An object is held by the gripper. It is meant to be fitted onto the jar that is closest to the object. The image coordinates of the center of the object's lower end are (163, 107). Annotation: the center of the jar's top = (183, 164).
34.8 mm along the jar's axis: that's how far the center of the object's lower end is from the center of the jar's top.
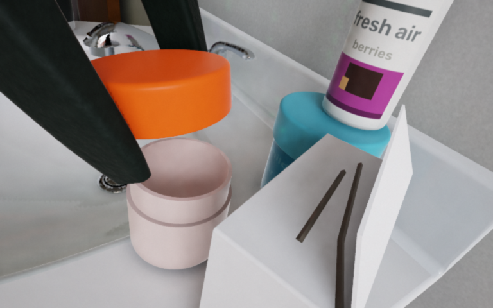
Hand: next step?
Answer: Swing the object's top 10° right and 6° to the near side, pivoting on its leading end. Move the object 9 mm right and 7 mm to the far side. Then push it straight on.

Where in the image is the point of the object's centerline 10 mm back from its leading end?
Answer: (159, 82)

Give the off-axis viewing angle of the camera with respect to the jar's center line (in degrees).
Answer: 52

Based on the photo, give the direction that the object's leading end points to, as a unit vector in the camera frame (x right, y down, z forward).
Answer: [0.00, 0.85, 0.52]

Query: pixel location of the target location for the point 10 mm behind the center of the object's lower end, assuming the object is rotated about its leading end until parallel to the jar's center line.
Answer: (163, 83)

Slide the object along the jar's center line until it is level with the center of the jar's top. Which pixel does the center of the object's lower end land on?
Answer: (162, 173)
